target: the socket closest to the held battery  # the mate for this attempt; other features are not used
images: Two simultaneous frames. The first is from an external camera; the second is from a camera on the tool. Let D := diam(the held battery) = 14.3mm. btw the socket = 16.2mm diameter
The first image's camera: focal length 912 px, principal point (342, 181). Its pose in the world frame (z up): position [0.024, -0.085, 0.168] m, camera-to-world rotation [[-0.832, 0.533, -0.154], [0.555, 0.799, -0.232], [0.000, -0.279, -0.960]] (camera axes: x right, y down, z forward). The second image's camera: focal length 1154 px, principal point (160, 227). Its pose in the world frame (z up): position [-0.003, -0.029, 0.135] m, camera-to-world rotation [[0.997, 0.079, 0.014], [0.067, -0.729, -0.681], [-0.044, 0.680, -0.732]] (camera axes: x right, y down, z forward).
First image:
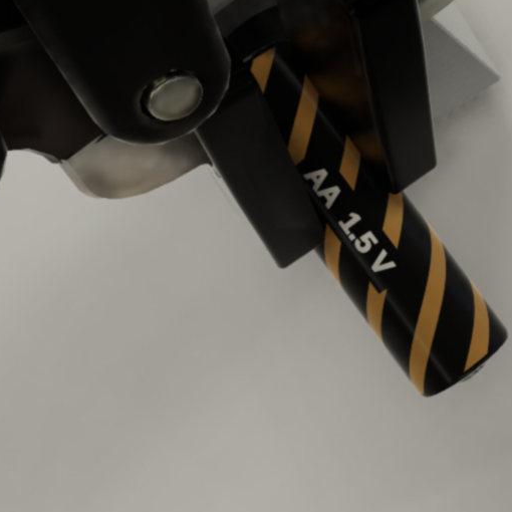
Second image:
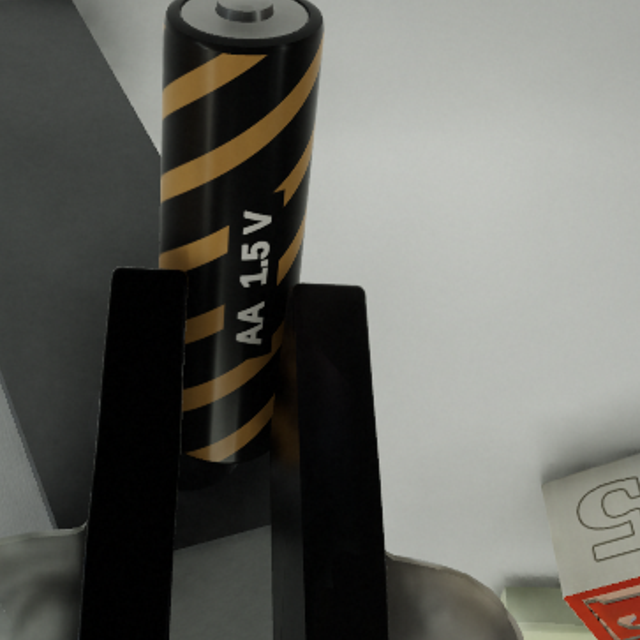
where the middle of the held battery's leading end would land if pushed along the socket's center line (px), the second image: (215, 438)
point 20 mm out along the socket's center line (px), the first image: (338, 161)
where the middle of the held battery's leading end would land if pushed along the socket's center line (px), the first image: (237, 51)
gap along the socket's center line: 3.1 mm
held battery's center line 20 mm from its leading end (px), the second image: (229, 276)
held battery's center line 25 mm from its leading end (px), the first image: (358, 220)
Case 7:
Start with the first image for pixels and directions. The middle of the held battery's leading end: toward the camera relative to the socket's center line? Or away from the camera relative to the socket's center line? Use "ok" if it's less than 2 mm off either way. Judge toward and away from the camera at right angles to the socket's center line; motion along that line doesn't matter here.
ok
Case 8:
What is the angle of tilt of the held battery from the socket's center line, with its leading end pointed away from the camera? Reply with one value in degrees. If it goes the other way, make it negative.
-10.7
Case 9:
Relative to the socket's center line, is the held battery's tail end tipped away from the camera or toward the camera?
away
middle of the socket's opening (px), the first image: (268, 37)
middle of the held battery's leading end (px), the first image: (247, 70)
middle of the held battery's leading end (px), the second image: (220, 421)
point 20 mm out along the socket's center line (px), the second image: (207, 311)
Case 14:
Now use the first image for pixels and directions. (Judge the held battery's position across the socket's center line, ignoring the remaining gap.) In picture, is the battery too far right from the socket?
No
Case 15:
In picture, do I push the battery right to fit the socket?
Yes
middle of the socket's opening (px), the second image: (174, 429)
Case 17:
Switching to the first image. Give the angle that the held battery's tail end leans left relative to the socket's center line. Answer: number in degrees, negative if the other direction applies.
-7.5
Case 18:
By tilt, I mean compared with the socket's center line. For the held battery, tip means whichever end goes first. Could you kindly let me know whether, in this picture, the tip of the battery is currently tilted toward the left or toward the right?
The tip is tilted toward the left.
